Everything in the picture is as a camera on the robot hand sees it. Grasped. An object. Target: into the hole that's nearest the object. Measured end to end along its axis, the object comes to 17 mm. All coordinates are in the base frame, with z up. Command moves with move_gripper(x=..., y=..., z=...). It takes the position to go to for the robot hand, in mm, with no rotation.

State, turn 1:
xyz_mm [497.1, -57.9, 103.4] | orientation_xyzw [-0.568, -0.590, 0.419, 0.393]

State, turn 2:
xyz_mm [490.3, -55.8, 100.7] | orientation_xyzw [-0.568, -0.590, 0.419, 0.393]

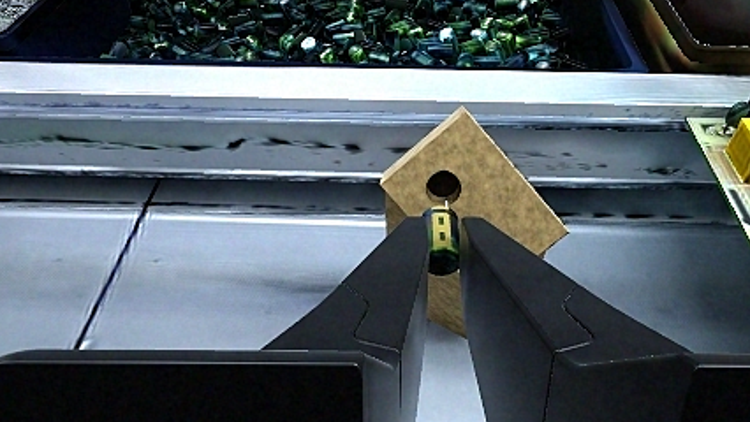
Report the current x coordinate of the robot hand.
490.3 mm

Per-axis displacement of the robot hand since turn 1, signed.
[-6.8, 2.1, -2.7]
